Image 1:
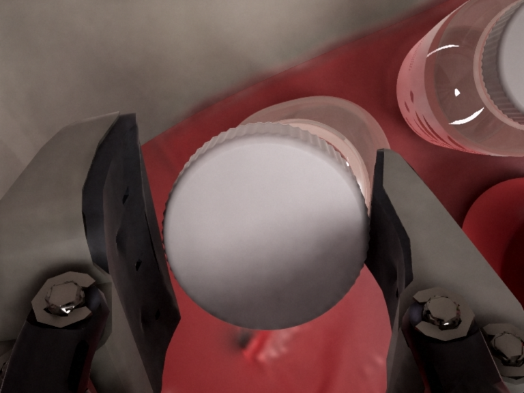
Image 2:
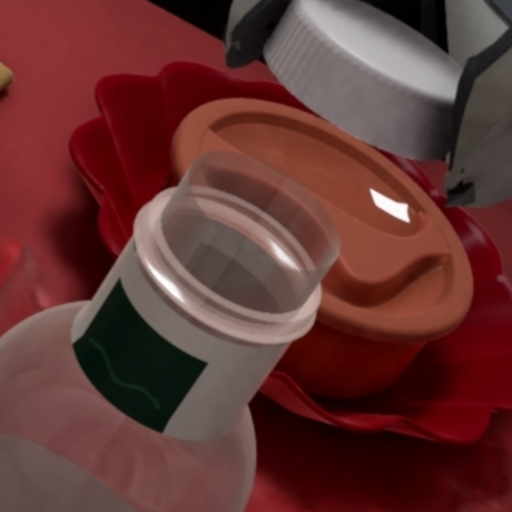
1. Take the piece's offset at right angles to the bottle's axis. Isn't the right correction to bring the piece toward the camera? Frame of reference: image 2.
No
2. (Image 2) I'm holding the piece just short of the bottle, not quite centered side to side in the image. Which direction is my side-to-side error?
Rightward.
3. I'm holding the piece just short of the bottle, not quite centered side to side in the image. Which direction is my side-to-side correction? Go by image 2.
Leftward.
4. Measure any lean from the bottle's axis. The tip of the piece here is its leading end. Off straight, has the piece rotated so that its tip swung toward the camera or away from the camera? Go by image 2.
Toward the camera
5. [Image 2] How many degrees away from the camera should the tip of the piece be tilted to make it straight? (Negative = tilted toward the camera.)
9°
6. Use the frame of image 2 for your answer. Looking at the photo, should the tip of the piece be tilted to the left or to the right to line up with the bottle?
To the left.
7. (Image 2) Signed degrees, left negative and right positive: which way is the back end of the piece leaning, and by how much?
-3°
